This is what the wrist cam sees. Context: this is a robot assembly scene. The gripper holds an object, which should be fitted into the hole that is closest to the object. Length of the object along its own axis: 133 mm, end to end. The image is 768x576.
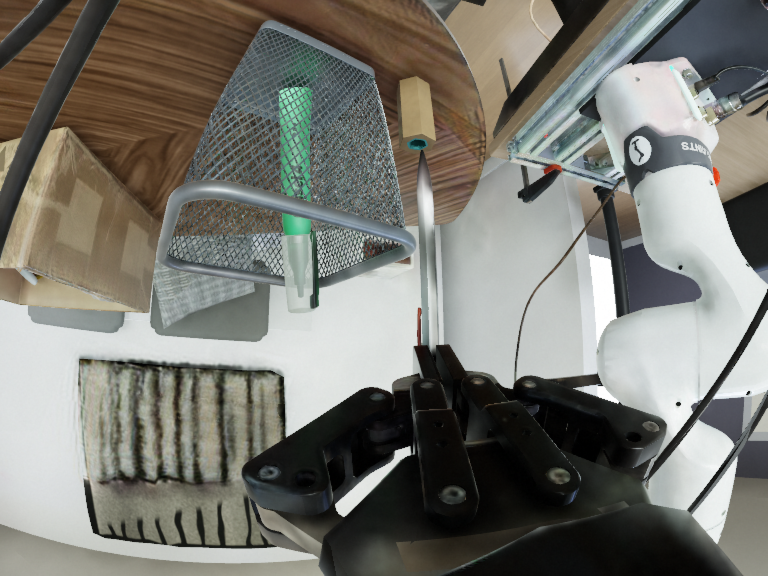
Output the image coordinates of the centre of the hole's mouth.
(417, 144)
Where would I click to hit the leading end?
(422, 150)
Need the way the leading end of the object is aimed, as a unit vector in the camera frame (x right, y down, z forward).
[-0.02, -0.99, 0.11]
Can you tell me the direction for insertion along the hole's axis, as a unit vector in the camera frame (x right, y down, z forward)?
[-0.02, -0.98, 0.20]
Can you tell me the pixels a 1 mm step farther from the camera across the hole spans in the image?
1.0
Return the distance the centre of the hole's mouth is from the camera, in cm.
19.5 cm
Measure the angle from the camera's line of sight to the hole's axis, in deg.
55°
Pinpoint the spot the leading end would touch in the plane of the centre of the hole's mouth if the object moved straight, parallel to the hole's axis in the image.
(421, 147)
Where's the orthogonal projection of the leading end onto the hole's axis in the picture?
(417, 147)
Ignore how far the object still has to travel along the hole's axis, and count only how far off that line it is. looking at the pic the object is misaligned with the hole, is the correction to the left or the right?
to the left
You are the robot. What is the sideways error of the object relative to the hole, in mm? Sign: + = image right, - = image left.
+2 mm
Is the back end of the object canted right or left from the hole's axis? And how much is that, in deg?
Left, 1°
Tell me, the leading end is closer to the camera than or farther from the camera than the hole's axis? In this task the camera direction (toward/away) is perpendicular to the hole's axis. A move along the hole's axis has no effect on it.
Farther
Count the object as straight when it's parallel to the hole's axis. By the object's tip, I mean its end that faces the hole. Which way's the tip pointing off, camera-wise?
Toward the camera.
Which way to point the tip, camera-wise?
Away from the camera.
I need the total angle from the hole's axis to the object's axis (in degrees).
5°
